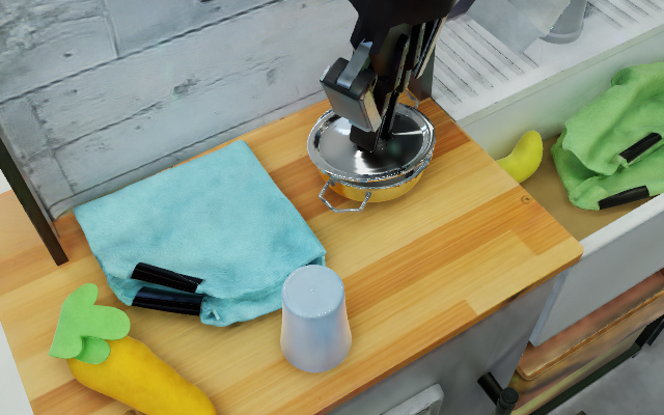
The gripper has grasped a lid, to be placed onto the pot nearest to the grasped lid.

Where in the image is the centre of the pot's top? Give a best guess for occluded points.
[371, 140]
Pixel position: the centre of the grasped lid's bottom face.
[370, 141]
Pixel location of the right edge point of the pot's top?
[434, 143]
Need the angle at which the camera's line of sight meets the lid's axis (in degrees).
52°
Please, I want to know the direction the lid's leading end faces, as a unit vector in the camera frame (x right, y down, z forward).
[0.12, 0.72, 0.68]
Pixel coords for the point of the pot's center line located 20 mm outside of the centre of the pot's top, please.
[372, 123]
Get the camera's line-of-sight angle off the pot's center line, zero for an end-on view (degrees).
43°
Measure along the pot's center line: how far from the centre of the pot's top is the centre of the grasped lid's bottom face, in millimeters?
11 mm
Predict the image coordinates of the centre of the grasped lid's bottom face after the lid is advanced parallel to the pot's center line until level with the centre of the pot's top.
[370, 151]
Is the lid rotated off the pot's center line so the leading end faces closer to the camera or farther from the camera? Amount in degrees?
Closer, 8°
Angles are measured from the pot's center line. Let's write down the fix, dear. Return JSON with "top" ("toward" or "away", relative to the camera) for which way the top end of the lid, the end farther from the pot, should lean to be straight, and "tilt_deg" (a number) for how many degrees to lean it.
{"top": "toward", "tilt_deg": 8}
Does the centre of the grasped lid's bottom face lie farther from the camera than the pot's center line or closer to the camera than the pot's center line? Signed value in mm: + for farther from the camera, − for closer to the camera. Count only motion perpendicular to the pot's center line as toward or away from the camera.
-11
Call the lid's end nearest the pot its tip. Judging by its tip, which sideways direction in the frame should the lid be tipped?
Left
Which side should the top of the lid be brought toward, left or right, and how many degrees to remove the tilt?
Right, 7°
